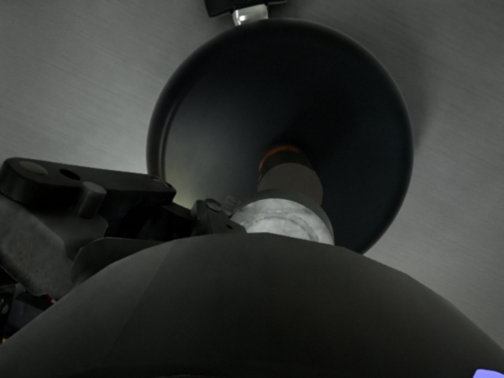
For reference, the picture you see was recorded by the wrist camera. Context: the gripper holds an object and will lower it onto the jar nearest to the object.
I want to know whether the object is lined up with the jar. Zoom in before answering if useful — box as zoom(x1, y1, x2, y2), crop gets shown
zoom(140, 98, 420, 378)
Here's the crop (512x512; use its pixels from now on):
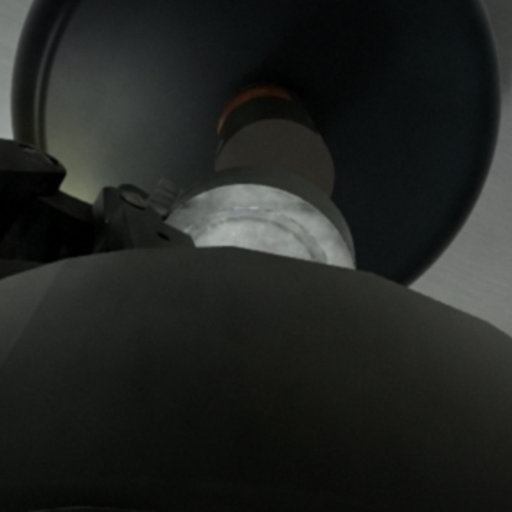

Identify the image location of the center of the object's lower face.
(254, 259)

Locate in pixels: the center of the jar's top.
(274, 178)

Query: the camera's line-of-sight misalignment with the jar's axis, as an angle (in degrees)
16 degrees

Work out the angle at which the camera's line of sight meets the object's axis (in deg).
24 degrees

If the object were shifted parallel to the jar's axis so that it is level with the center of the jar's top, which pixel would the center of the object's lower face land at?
(247, 148)

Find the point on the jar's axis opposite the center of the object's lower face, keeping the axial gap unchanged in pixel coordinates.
(296, 306)

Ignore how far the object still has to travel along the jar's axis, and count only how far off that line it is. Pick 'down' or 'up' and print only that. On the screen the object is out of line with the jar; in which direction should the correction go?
down

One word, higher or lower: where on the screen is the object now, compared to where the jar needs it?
higher

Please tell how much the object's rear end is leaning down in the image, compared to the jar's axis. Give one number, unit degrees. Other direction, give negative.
2

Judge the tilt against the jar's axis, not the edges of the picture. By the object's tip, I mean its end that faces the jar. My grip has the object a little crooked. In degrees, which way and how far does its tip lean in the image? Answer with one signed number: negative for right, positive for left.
-6°

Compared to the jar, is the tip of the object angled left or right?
Right.

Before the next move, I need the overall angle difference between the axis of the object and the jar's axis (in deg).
7 degrees
